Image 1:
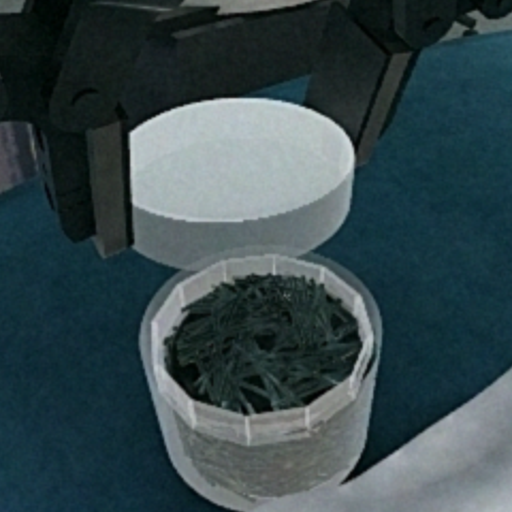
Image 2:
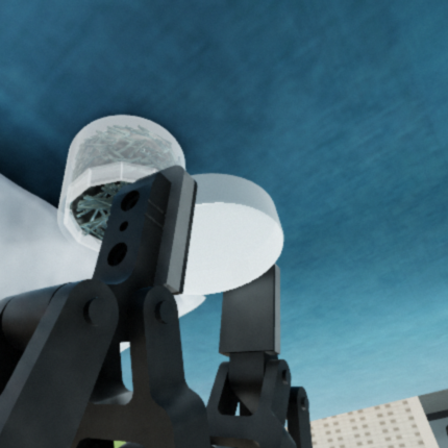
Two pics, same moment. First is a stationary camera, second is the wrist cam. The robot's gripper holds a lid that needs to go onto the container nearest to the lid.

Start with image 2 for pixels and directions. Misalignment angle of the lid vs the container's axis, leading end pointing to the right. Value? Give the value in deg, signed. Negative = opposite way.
-1

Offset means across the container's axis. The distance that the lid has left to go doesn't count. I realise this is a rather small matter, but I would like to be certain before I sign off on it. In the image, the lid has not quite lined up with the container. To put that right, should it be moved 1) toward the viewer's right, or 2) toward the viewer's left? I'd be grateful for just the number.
2

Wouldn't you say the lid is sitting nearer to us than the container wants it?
Yes
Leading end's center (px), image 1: (232, 195)
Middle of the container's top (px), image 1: (260, 328)
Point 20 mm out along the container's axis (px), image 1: (258, 255)
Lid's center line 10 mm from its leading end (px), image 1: (231, 158)
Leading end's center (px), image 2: (202, 229)
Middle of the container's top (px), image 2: (126, 222)
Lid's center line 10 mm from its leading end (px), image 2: (206, 251)
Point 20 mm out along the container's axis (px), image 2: (124, 264)
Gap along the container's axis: 12.8 mm
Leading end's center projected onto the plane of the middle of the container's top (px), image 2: (199, 203)
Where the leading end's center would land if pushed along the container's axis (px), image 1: (234, 238)

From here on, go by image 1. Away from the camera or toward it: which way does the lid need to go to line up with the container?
toward

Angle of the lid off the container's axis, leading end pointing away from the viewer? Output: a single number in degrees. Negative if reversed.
-1
